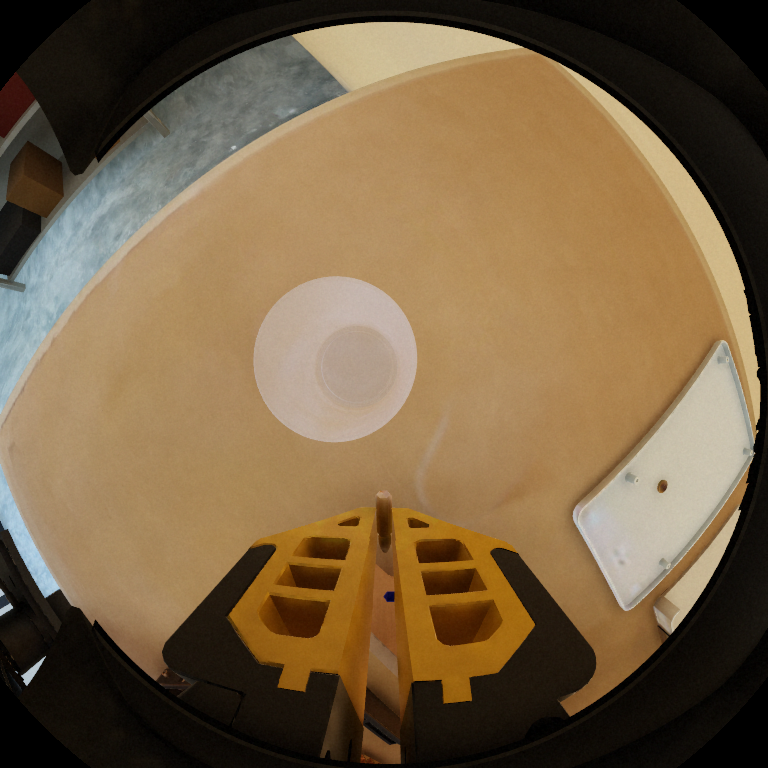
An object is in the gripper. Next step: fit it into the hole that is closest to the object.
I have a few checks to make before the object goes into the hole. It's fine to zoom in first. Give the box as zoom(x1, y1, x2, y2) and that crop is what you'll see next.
zoom(270, 470, 440, 640)
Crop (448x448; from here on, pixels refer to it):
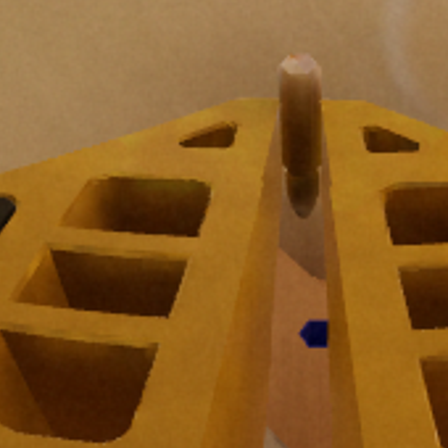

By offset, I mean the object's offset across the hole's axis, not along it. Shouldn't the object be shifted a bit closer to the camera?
No

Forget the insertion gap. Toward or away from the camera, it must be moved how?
Away from the camera

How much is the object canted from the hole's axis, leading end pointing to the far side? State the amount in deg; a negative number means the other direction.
1

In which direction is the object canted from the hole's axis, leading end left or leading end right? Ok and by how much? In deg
1° right
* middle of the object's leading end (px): (303, 213)
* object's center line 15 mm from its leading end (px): (300, 131)
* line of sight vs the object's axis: 38°
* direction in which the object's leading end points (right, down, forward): [0.02, 0.92, 0.40]
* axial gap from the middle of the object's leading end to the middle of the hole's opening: 34.2 mm
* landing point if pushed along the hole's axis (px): (303, 350)
